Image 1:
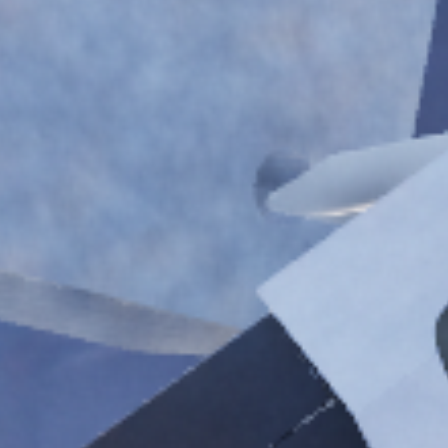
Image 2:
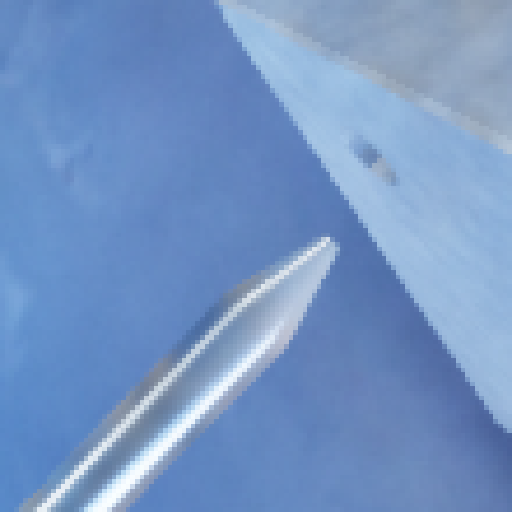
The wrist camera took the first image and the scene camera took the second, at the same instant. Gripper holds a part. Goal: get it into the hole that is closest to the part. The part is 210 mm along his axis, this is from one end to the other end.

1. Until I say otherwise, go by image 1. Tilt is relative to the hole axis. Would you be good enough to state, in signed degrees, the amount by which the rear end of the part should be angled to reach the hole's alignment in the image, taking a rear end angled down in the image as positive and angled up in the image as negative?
+7°
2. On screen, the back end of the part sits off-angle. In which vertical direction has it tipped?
Up
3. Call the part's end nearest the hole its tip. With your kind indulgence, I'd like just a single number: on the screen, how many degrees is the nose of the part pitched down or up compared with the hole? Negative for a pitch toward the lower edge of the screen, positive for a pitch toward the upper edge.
-7°
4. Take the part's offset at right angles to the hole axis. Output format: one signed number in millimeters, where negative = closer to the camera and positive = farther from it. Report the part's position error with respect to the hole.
-8.0
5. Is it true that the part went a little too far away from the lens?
No
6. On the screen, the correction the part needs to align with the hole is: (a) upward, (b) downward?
(a) upward
